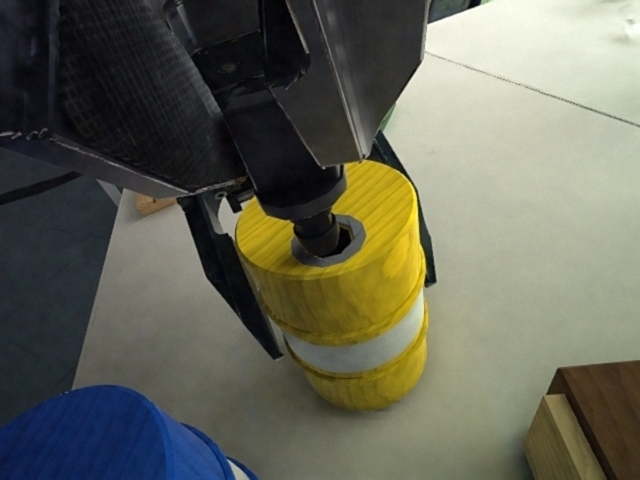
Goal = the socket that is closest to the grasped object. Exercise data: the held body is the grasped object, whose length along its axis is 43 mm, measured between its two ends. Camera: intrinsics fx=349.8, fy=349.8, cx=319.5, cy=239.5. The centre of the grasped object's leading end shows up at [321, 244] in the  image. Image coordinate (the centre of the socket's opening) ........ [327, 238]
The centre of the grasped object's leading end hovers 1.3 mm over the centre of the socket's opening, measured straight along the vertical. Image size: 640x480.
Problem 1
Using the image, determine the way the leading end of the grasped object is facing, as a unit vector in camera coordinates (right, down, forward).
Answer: [0.24, 0.70, 0.67]

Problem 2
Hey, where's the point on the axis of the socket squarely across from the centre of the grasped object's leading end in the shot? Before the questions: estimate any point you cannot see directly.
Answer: [326, 235]

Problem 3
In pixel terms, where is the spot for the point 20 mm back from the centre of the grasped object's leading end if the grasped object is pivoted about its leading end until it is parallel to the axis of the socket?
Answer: [302, 185]

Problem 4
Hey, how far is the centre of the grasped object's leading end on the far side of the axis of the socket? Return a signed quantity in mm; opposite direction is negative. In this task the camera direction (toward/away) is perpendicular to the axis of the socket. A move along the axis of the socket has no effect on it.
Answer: -2.9

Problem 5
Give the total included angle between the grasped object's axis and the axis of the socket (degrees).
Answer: 1

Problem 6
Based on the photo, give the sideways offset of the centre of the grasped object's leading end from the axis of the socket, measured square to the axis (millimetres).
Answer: 3.6
